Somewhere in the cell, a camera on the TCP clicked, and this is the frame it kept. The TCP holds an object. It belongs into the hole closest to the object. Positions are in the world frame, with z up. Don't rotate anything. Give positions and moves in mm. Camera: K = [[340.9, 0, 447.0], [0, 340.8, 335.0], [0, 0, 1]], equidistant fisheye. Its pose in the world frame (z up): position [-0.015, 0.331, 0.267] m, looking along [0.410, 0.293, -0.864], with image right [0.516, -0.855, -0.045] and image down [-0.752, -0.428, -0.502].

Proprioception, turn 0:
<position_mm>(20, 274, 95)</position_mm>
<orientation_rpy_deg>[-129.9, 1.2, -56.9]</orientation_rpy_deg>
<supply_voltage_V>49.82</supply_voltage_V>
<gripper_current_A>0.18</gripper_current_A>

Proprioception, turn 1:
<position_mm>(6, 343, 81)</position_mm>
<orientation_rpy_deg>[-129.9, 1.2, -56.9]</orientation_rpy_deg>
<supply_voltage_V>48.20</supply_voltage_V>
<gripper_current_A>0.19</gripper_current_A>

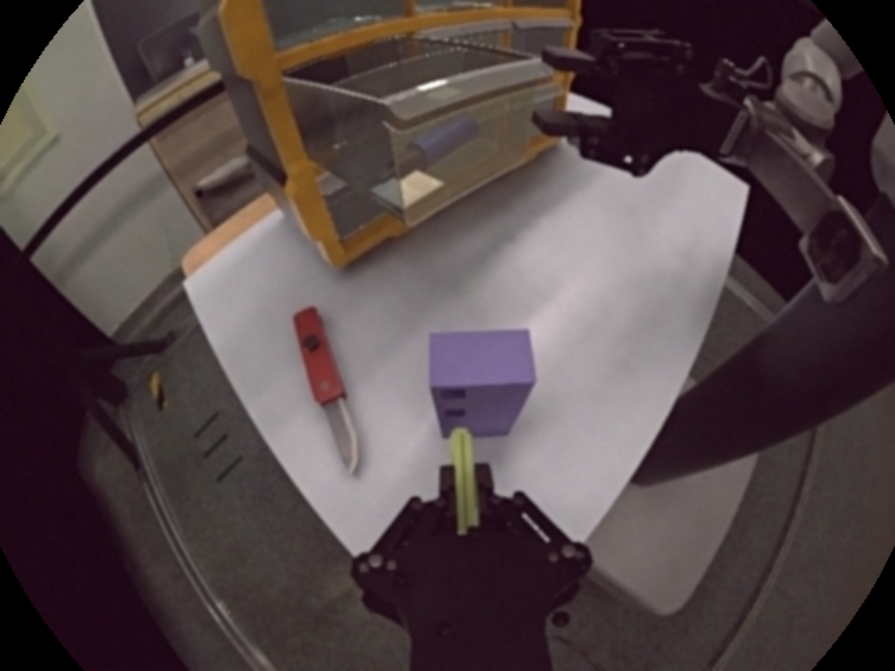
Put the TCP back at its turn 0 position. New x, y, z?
(20, 274, 95)
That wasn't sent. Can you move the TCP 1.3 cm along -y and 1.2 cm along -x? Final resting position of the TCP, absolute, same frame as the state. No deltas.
(-6, 330, 81)
